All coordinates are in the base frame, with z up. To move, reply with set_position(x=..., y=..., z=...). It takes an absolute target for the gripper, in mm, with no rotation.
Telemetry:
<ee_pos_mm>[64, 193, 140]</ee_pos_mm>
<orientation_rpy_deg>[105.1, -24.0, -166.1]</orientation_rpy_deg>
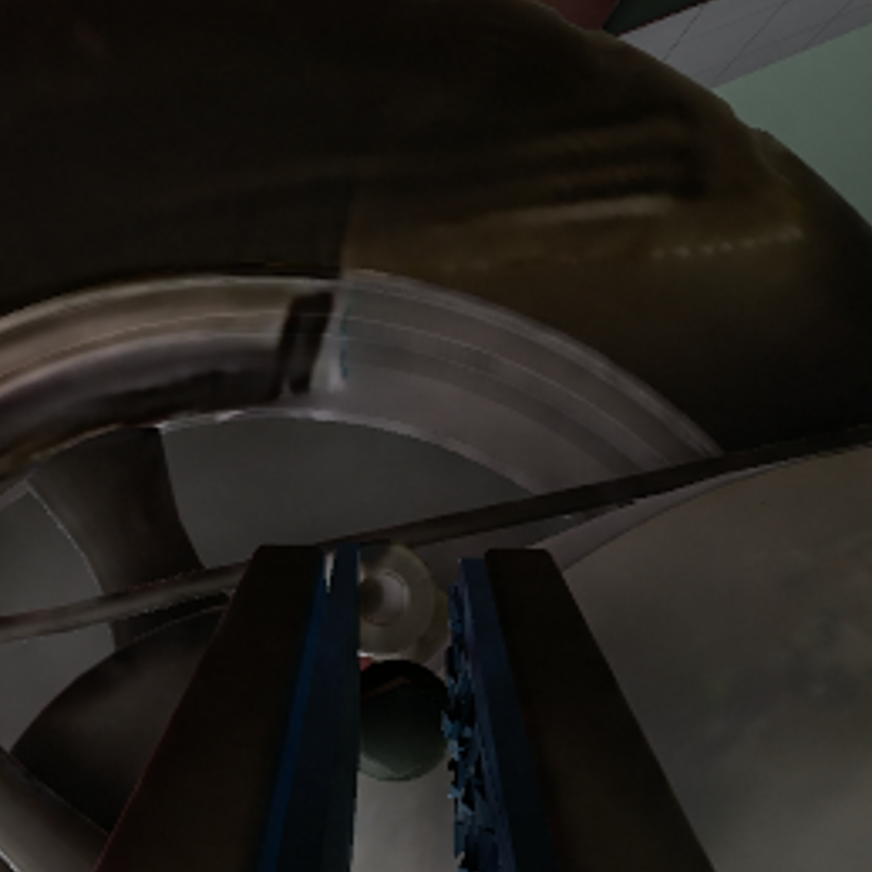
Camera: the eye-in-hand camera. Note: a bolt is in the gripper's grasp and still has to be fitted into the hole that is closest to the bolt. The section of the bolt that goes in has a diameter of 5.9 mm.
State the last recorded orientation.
[105.1, -24.0, -166.1]

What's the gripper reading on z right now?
140
